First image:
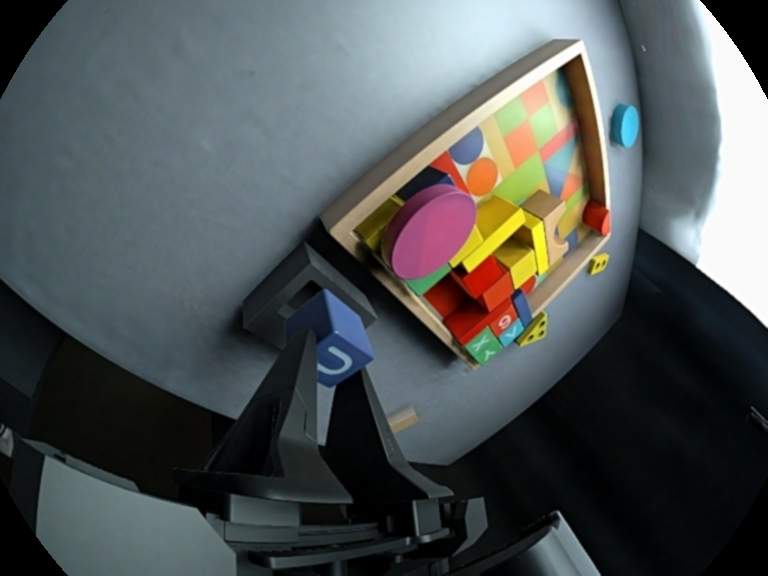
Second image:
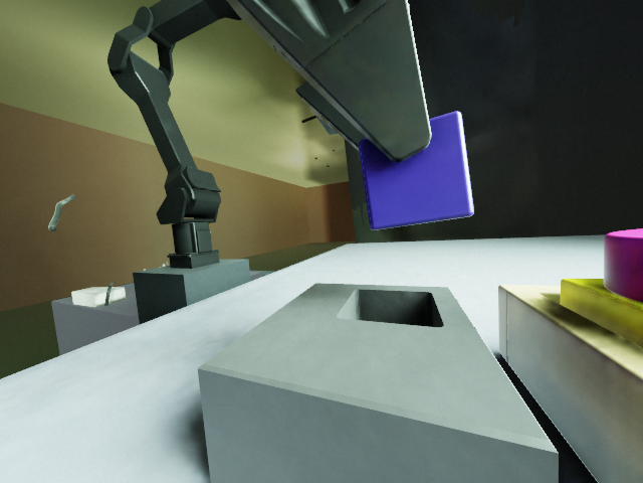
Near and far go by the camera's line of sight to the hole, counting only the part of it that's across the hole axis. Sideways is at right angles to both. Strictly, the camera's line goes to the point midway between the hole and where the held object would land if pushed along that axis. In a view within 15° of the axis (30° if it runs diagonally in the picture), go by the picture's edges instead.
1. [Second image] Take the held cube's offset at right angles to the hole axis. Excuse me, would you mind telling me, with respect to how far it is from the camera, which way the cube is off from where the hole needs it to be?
Too far from the camera
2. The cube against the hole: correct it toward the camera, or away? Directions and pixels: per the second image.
toward the camera
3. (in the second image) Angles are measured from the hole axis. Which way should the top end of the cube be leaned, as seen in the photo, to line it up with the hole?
Right
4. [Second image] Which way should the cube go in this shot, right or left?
It should go left.
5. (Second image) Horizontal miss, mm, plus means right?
10.3 mm
